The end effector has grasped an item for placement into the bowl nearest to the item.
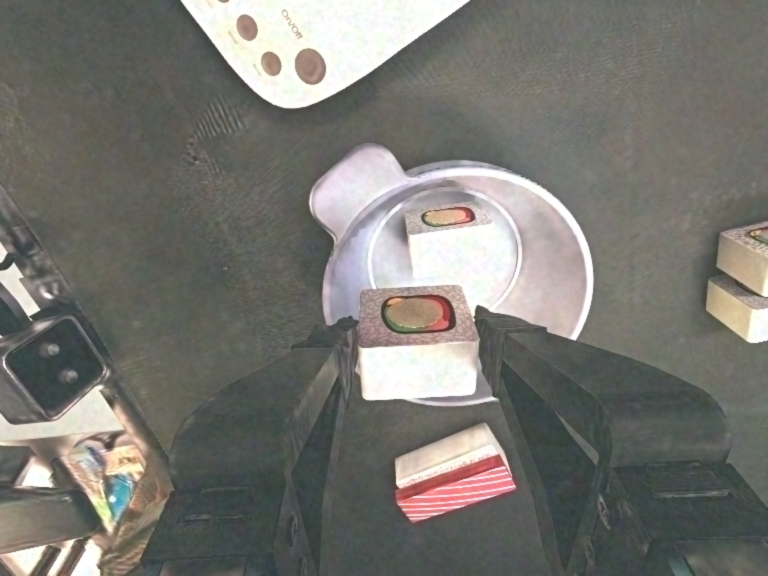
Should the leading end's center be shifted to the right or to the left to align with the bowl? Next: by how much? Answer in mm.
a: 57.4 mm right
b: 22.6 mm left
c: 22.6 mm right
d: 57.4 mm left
c
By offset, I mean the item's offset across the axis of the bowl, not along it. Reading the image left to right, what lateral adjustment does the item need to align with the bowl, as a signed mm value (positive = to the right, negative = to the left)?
+22.6 mm
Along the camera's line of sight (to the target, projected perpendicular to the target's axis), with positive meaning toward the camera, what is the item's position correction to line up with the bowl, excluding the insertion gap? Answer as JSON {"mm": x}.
{"mm": -7.5}
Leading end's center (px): (405, 308)
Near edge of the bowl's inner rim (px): (434, 178)
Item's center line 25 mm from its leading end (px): (410, 342)
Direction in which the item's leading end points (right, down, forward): [-0.03, -0.48, 0.88]
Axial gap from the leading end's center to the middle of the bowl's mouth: 6.2 mm
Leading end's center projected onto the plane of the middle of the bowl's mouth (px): (404, 301)
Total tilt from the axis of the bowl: 2°
